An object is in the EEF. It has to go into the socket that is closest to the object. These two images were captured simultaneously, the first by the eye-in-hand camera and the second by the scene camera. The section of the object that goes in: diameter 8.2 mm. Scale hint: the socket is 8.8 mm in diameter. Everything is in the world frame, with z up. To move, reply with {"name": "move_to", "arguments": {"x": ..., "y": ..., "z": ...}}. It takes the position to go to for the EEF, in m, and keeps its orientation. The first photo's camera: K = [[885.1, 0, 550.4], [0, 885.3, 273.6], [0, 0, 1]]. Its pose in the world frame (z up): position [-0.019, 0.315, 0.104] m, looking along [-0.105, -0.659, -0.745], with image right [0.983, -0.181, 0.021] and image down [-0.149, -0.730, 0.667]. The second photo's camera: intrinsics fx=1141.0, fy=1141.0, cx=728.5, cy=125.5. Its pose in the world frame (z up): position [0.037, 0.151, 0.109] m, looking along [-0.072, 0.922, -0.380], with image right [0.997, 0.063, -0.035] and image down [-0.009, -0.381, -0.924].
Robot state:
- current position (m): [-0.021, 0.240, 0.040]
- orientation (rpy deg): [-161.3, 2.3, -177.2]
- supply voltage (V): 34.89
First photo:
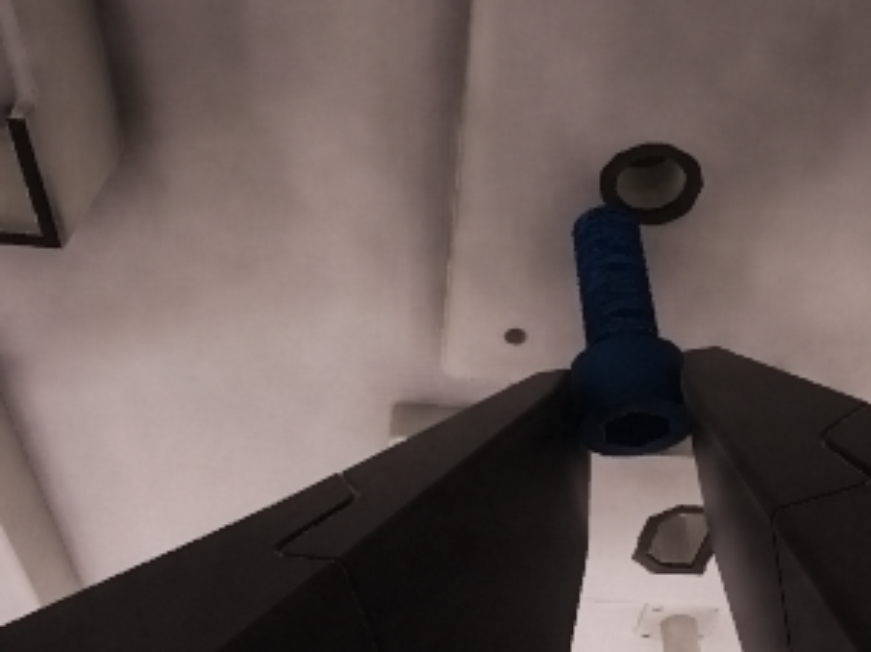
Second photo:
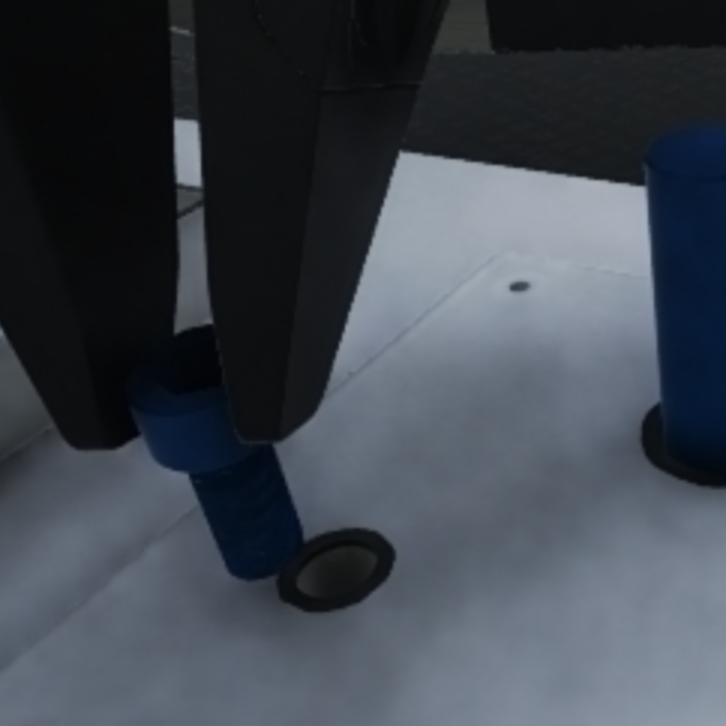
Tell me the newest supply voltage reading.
34.89 V
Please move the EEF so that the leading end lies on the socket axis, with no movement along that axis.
{"name": "move_to", "arguments": {"x": -0.015, "y": 0.242, "z": 0.040}}
